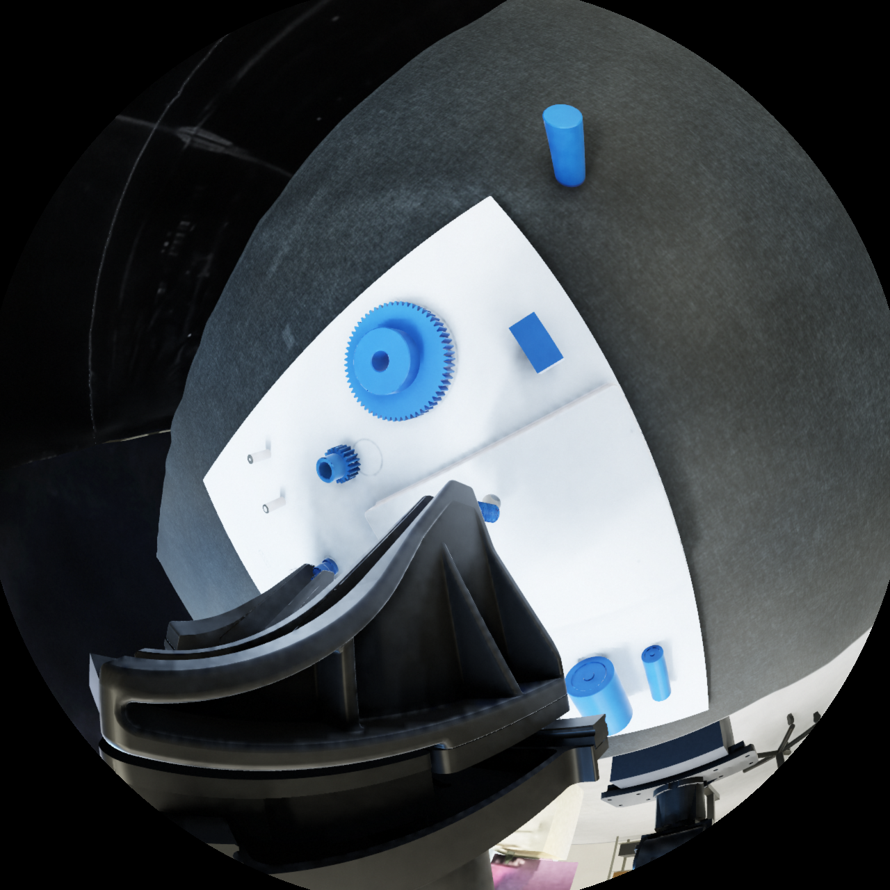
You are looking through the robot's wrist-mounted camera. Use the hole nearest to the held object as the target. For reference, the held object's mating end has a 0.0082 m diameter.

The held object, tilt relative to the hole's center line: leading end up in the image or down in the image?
down
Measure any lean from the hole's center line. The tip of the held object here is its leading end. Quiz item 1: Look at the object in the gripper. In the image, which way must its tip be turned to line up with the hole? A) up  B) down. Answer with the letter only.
A
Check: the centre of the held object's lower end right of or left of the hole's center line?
right
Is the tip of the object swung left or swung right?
It's swung right.
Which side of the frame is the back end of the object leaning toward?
Left
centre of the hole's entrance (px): x=491, y=503
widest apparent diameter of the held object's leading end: 18 px
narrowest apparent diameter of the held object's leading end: 14 px
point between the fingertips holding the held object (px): x=445, y=492
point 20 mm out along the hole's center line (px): x=479, y=520
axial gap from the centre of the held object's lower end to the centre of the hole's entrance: 10 mm
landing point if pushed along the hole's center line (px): x=498, y=505
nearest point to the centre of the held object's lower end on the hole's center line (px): x=485, y=511
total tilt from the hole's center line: 39°
